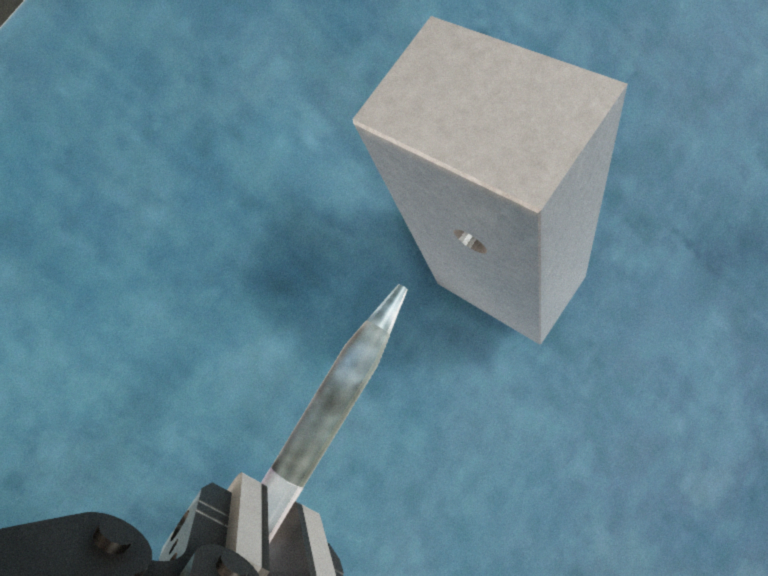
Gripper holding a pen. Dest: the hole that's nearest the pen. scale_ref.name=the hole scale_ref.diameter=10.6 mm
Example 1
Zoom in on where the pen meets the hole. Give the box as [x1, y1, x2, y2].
[290, 140, 530, 380]
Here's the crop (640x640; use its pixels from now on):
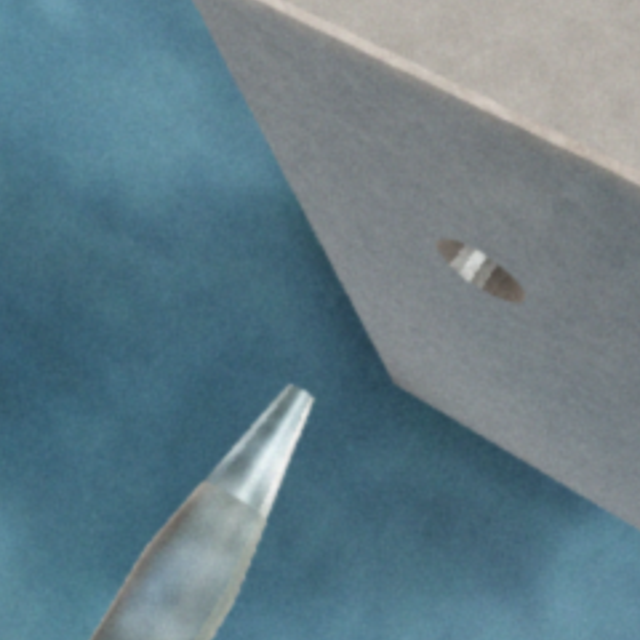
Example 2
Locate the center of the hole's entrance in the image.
[480, 271]
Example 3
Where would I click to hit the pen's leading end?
[300, 392]
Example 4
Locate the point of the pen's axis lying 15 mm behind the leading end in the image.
[220, 524]
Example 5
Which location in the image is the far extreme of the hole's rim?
[470, 282]
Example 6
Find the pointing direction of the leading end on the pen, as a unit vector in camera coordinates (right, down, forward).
[0.51, -0.84, 0.19]
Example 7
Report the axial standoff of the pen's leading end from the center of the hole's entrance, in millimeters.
21.1
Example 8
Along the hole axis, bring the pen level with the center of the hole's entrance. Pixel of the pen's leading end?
[422, 220]
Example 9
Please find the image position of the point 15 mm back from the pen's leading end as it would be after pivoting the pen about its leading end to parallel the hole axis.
[211, 519]
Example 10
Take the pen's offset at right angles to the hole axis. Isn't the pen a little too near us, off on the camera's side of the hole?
Yes
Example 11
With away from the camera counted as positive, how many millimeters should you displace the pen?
3.0 mm
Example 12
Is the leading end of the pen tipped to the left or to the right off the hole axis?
Left
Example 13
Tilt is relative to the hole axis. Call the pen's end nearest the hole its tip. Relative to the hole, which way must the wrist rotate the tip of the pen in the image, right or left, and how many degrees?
Right, 4 degrees
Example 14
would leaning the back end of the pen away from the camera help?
yes
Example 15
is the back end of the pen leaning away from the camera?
no
